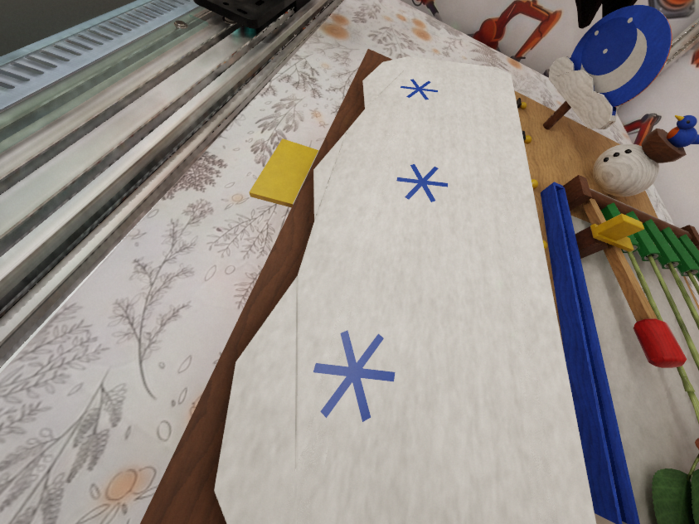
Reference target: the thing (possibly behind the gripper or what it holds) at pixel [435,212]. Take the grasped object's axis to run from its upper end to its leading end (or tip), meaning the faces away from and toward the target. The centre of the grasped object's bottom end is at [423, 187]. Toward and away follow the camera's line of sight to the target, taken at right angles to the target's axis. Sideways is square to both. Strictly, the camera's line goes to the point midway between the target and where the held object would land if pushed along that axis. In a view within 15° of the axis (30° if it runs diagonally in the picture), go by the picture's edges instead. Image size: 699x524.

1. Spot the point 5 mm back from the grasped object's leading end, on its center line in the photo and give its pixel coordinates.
[424, 182]

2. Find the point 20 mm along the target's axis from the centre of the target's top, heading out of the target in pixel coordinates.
[448, 197]

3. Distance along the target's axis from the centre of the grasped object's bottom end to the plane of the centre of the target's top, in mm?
22.7 mm

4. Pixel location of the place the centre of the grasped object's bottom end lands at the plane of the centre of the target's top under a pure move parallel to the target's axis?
[411, 206]

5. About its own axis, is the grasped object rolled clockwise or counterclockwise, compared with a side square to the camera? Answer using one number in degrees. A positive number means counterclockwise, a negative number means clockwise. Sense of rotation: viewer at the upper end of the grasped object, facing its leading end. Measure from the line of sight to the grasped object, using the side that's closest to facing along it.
-1

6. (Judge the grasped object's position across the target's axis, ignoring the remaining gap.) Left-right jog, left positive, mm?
-15.9 mm

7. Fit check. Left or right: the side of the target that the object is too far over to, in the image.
Left

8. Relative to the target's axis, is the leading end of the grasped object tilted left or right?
right

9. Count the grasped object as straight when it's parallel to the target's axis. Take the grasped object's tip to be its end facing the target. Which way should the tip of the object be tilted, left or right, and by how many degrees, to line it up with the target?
Left, 16 degrees
